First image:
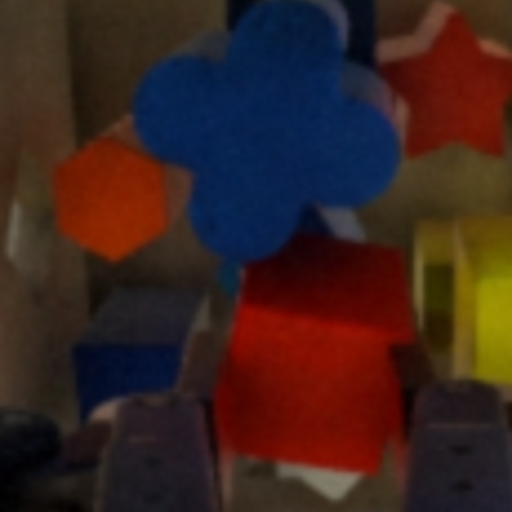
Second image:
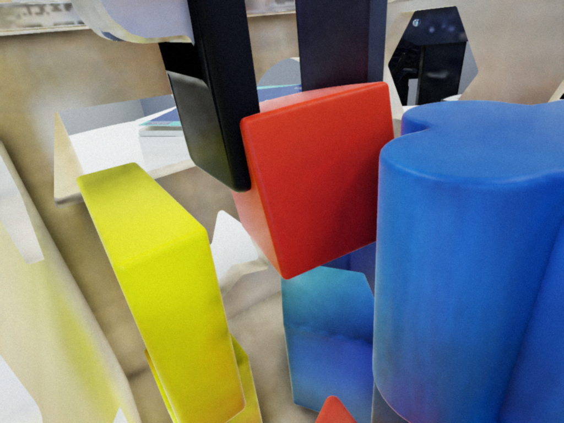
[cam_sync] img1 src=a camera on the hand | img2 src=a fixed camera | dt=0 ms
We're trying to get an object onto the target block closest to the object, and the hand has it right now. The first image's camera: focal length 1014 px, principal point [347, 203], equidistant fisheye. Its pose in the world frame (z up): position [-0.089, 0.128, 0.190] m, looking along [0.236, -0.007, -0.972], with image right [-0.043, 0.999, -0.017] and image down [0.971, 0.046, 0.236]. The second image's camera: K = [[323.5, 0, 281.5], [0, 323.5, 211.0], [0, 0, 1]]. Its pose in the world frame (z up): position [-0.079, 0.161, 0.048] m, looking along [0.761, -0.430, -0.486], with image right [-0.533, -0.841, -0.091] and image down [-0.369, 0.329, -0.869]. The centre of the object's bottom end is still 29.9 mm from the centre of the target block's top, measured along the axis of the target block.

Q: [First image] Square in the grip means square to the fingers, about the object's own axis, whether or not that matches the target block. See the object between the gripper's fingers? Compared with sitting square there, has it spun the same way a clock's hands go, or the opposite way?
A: It has spun the same way as a clock's hands, by 13°.
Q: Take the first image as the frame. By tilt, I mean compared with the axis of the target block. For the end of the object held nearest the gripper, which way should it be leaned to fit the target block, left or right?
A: left
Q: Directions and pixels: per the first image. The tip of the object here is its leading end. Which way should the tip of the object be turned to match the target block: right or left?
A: Right
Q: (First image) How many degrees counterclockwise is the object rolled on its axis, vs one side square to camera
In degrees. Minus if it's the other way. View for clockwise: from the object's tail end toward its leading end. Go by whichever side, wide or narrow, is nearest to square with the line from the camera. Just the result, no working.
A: -12
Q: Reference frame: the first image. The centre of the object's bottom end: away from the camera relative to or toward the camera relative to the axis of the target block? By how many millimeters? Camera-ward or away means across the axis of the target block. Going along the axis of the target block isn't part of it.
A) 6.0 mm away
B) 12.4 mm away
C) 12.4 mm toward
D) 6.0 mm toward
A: D
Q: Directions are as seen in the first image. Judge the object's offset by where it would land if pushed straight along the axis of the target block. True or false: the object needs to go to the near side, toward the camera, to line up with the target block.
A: False
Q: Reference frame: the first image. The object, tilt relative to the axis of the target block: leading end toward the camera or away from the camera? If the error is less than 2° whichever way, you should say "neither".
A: toward
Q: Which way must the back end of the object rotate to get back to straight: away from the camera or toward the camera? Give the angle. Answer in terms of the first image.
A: Toward the camera, 6°
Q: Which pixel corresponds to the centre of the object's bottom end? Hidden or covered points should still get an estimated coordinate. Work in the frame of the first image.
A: [313, 304]
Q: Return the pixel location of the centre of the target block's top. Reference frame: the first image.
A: [290, 280]
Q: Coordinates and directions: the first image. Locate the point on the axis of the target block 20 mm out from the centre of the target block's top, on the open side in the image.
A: [283, 310]
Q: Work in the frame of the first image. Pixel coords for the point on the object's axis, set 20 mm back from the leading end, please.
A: [314, 353]
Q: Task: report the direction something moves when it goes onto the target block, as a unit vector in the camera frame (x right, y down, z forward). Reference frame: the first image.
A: [0.02, -0.24, 0.97]
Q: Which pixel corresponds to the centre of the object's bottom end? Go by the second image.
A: [314, 228]
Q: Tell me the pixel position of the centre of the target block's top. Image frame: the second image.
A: [325, 295]
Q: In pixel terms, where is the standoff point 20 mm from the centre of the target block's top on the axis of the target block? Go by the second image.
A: [323, 242]
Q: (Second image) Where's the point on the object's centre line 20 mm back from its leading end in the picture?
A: [299, 150]
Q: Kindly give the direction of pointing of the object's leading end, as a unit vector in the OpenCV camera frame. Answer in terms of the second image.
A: [0.20, 0.88, 0.42]
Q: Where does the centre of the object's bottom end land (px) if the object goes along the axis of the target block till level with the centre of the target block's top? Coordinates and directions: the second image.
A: [318, 315]
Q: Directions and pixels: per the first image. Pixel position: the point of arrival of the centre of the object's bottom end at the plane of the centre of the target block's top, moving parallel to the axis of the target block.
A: [320, 259]
